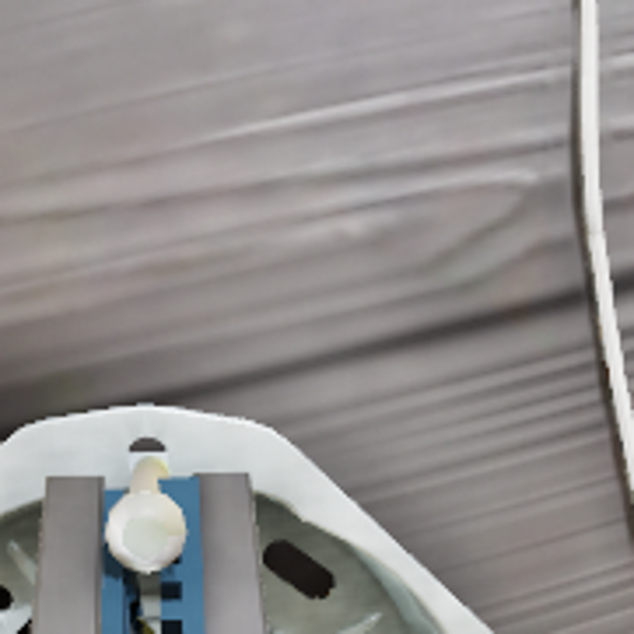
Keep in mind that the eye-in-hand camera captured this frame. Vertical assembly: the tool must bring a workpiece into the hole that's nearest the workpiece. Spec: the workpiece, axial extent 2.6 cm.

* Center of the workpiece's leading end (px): (151, 471)

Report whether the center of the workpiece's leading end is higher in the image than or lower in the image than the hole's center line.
Lower

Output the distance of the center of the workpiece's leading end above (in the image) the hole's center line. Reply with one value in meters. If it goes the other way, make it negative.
-0.0016
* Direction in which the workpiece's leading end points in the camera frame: [0.00, -0.08, 1.00]
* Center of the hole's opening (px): (147, 456)

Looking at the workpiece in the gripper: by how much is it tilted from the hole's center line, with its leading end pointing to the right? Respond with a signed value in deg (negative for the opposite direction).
1
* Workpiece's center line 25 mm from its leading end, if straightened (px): (150, 540)
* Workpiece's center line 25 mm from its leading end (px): (145, 533)

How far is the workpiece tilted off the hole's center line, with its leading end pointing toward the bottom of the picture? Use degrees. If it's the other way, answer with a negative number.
1
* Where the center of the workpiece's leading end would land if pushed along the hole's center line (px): (151, 471)

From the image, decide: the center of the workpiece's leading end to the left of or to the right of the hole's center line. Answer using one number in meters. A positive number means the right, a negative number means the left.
0.0004

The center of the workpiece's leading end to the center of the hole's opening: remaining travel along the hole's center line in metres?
Can't tell exactly when looking along the axis: roughly 0.0000 to 0.0070 m. A look from the side would help.
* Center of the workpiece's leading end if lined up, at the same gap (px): (147, 457)
